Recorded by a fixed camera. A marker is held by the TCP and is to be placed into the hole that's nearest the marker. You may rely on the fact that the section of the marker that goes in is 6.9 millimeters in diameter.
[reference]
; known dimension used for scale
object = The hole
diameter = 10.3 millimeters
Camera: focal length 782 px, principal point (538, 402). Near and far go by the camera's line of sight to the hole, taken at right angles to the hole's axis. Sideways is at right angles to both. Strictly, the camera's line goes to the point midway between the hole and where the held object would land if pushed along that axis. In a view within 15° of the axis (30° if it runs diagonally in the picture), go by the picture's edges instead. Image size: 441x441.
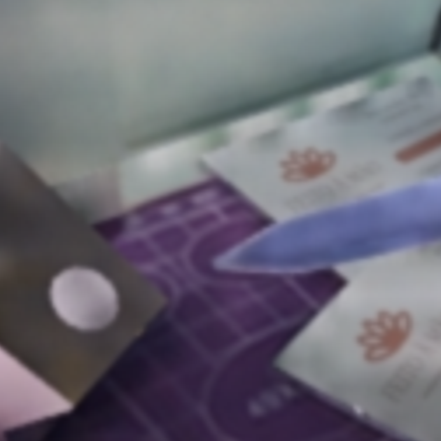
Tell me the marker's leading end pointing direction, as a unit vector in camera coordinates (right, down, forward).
[-0.86, 0.07, 0.51]
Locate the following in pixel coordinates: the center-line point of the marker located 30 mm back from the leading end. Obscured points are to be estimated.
(380, 224)
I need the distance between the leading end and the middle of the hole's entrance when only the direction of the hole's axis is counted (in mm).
34.9 mm
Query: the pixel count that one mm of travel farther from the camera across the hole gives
5.9
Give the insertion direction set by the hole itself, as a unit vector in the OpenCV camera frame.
[-0.81, 0.15, 0.57]
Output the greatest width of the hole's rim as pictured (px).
71 px
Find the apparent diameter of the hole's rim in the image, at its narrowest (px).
58 px
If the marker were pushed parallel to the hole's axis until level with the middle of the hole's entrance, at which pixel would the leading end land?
(95, 318)
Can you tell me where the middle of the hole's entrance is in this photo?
(85, 299)
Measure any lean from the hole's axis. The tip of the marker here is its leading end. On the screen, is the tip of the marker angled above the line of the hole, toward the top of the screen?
Yes
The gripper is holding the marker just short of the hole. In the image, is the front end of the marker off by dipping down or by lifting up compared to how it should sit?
up
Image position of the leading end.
(217, 264)
